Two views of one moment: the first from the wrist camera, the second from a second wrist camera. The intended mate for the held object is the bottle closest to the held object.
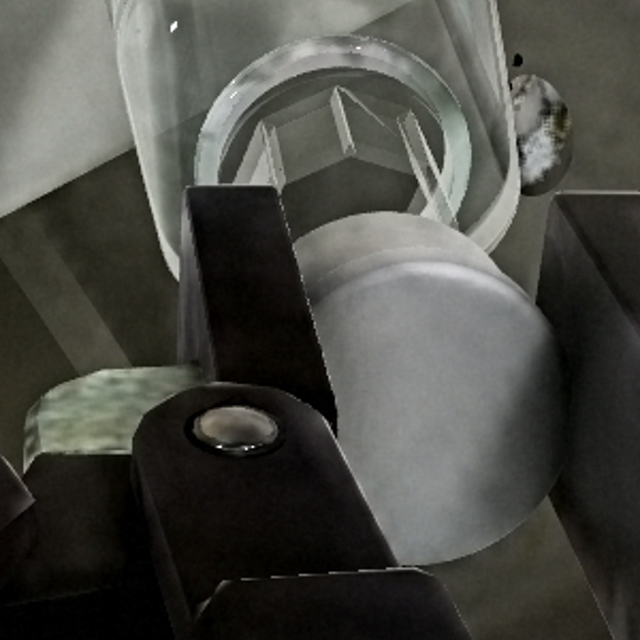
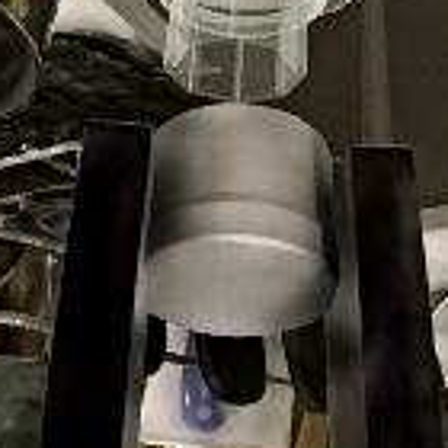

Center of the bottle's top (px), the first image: [349, 239]
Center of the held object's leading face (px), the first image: [376, 350]
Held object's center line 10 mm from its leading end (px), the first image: [398, 386]
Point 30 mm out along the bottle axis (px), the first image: [396, 433]
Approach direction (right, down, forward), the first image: [0.03, -0.56, 0.83]
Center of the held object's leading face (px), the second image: [238, 163]
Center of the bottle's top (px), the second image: [234, 71]
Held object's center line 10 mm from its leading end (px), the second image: [236, 229]
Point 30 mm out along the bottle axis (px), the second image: [218, 304]
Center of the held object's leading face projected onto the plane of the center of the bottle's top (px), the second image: [242, 89]
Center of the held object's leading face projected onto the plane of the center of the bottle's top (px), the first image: [360, 287]
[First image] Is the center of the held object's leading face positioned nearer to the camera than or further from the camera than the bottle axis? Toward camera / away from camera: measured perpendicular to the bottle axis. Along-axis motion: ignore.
Further
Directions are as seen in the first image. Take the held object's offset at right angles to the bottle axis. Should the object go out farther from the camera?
No
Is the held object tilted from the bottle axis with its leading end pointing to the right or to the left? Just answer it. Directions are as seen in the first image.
Left
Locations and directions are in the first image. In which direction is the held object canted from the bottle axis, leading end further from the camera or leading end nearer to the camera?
Further
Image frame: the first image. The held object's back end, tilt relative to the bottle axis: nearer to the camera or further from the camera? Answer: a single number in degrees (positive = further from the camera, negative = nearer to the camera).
-13.9
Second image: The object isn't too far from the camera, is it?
Yes, it is.
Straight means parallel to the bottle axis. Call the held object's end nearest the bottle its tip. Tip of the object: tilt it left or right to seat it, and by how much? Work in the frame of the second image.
Right by 1.8°
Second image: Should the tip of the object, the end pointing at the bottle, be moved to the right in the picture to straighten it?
Yes
